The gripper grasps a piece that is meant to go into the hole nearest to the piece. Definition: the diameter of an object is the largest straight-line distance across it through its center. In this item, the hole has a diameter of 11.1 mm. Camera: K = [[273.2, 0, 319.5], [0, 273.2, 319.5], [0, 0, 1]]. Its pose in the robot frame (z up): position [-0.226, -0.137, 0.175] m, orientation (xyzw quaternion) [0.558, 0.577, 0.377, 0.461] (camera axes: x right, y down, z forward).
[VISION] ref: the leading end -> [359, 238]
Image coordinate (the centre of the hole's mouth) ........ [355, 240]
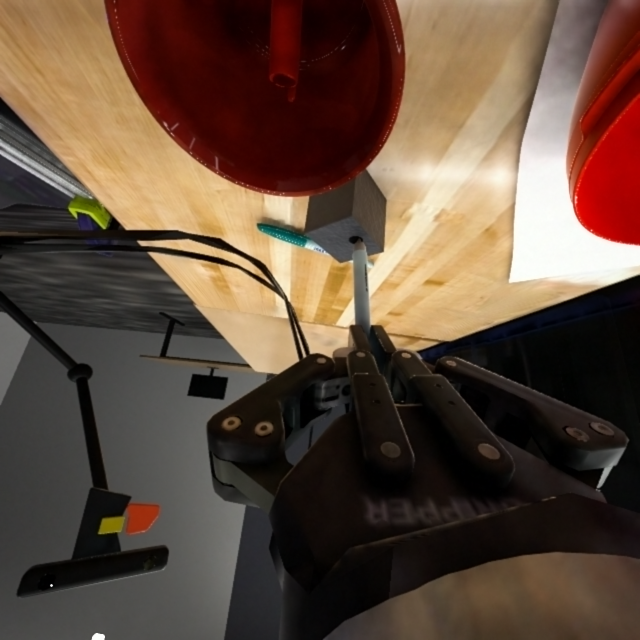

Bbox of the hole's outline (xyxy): [348, 235, 362, 244]
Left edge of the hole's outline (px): [348, 239]
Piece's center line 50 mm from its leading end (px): [361, 296]
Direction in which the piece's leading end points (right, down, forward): [0.03, -0.91, 0.42]
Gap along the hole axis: 1.4 mm
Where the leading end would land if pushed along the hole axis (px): [359, 236]
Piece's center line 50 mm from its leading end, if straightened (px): [354, 300]
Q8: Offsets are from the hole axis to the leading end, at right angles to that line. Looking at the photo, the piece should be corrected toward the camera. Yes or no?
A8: No
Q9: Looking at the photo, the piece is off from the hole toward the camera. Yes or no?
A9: Yes
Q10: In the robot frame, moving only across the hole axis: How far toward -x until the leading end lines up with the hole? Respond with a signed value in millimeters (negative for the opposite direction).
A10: -4.6
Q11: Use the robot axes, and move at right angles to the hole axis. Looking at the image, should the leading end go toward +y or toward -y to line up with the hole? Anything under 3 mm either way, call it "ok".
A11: ok
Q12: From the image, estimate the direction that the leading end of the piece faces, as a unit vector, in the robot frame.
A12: [0.14, -0.09, -0.99]
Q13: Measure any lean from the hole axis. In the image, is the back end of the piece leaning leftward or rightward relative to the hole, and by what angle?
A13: Rightward, 5°
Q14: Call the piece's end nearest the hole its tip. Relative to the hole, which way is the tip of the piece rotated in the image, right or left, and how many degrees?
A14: Left, 5 degrees
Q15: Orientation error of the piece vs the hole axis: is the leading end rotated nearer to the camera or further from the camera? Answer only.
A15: Further
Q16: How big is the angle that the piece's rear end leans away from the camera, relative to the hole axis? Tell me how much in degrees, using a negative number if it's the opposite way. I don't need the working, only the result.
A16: -8
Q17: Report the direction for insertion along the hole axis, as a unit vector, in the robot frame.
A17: [0.00, 0.00, -1.00]
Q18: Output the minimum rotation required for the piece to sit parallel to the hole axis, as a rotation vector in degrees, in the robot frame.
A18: [5, 8, 0]
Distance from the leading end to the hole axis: 5.1 mm
